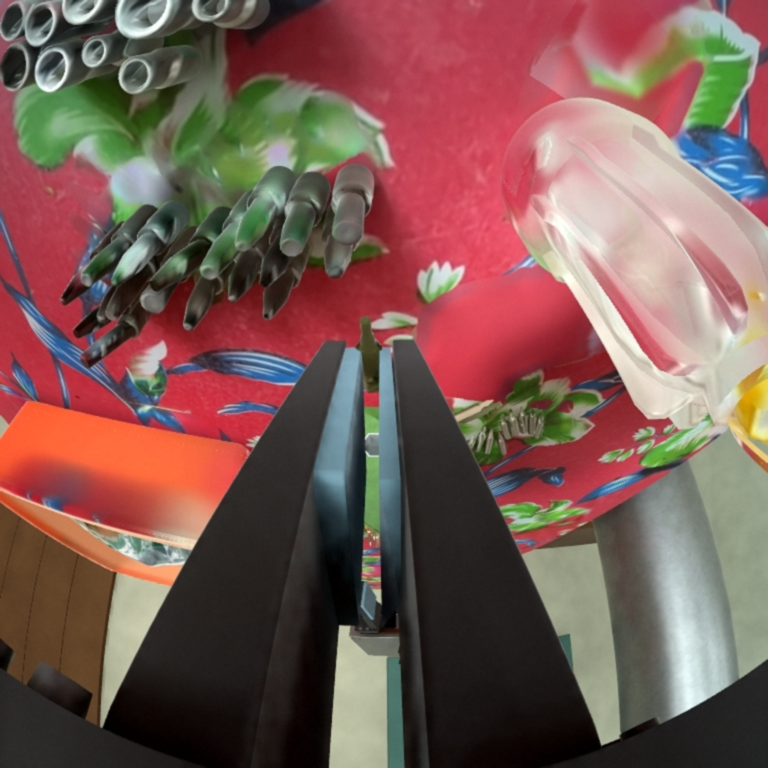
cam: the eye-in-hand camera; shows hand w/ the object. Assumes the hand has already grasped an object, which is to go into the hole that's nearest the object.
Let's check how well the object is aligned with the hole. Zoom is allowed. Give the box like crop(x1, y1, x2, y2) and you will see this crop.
crop(230, 280, 500, 550)
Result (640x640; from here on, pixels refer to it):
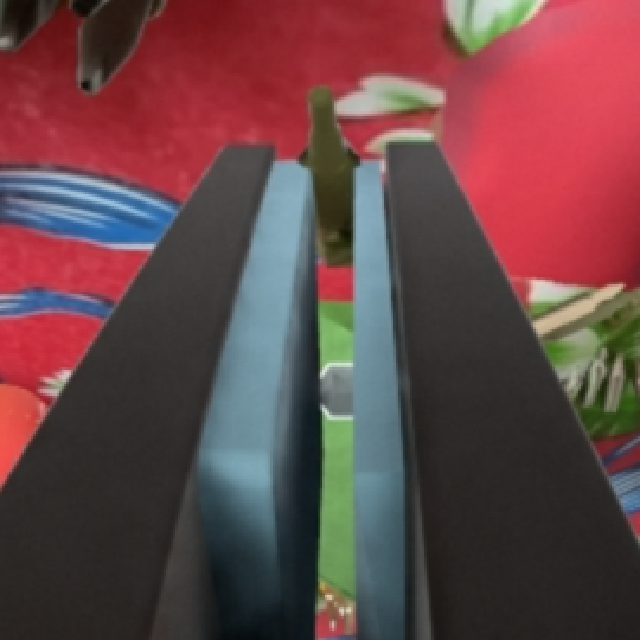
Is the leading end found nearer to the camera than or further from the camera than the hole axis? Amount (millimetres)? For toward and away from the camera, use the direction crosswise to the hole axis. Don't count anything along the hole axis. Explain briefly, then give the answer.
Leading end at (340, 250), hole at (347, 390)
Gap along the axis ≈ 56.1 mm
Pushed straight in, it lands at (363, 410)
Its miss has a component of 21.7 px nearer to the camera
Scale that way ≈ 6.35 px/mm
Offset = 21.7 / 6.35 = 3.4 mm
Answer: 3.4 mm nearer
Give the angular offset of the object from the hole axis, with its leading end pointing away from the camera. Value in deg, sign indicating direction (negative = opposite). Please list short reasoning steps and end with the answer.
Leading end at (340, 250)
20 mm back along its center line: (325, 133)
If it were straight, that would be at (324, 131)
The difference has a component of 1.8 px nearer to the camera
At about 11.63 px/mm, that's 1.8 / 11.63 = 0.2 mm
Its back end leans asin(0.2 / 20) = 1° that way, so its leading end points further from the camera
Answer: 1
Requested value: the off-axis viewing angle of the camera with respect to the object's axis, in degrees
25
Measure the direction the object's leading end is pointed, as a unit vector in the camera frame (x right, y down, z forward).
[0.03, 0.42, 0.90]
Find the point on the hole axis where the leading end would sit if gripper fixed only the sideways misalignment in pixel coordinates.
(315, 221)
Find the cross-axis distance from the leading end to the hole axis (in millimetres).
3.9
